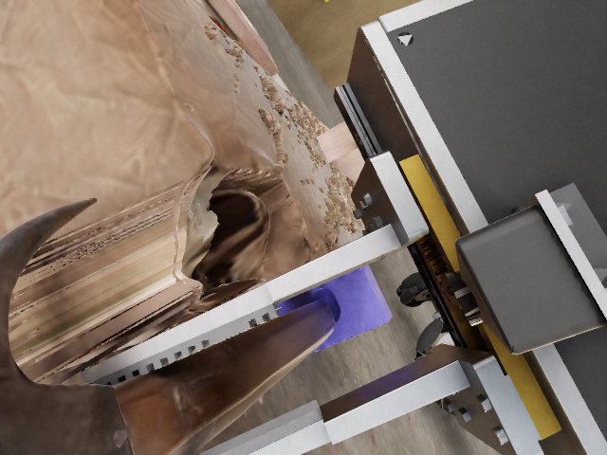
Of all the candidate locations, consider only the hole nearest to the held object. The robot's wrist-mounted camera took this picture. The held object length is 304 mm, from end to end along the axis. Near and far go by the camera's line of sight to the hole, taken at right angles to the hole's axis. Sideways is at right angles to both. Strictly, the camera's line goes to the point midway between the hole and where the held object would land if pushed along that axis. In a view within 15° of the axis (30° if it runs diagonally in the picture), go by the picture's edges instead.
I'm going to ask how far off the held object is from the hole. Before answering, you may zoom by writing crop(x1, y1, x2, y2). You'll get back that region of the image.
crop(250, 270, 370, 390)
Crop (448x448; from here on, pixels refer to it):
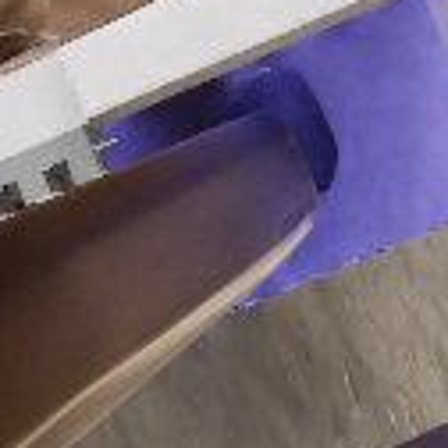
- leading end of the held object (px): x=264, y=179
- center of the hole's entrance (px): x=280, y=135
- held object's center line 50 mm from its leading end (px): x=214, y=210
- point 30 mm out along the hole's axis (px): x=243, y=155
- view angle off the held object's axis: 13°
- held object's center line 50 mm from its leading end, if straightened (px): x=195, y=222
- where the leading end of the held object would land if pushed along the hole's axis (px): x=266, y=178
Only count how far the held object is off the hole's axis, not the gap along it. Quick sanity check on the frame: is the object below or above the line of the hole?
Below
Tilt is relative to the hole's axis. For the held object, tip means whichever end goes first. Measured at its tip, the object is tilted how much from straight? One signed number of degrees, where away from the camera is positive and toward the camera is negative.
+5°
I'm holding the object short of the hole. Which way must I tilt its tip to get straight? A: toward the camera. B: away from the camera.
A
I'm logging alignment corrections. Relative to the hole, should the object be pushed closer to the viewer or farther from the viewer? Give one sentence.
It should be pushed closer to the viewer.
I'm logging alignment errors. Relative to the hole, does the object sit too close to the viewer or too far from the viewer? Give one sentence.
It sits too far from the viewer.
